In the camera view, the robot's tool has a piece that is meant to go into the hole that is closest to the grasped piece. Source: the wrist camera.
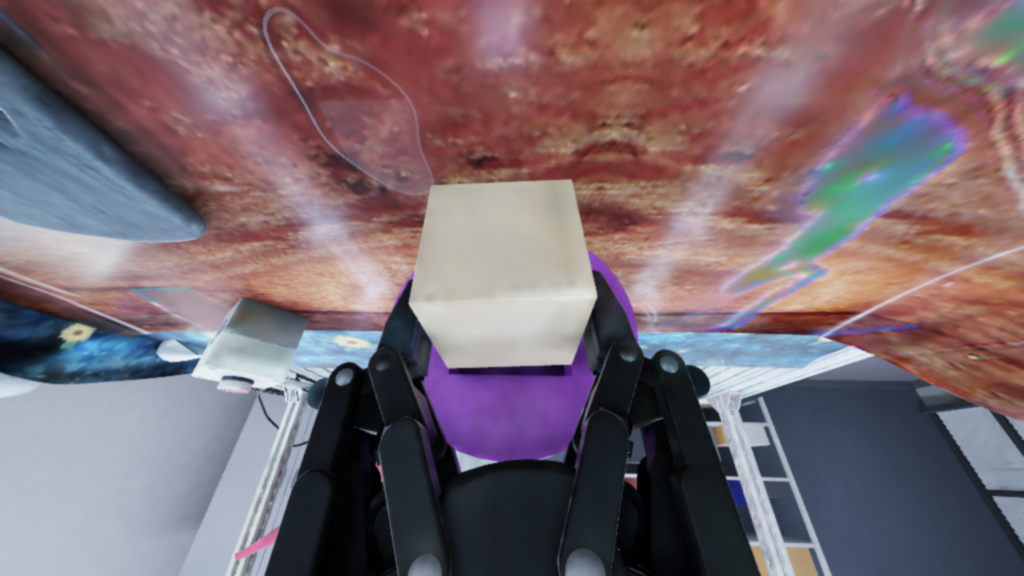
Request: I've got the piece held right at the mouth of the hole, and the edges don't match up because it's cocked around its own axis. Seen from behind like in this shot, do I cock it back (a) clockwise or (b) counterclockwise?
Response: a
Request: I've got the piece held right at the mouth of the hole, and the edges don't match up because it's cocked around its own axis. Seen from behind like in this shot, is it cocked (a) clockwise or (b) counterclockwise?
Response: b
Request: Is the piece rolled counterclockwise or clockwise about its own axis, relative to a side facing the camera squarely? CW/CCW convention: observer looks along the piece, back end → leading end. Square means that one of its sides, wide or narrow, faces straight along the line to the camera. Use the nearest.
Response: clockwise
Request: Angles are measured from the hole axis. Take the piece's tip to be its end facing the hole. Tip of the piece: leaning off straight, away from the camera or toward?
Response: Toward
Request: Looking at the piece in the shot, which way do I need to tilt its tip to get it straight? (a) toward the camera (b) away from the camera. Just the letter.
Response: b
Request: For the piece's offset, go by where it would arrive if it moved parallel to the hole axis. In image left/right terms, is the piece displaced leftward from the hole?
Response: Yes
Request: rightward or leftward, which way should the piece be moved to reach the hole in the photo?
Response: rightward
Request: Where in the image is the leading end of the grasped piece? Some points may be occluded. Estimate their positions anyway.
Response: (508, 313)
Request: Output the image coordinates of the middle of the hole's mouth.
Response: (511, 319)
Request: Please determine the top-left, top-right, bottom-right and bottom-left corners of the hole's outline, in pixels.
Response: (460, 272), (563, 272), (572, 376), (447, 374)
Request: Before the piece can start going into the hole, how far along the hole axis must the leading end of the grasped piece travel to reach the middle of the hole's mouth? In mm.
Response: 9.0 mm
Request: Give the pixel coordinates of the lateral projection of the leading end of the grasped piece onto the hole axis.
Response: (510, 312)
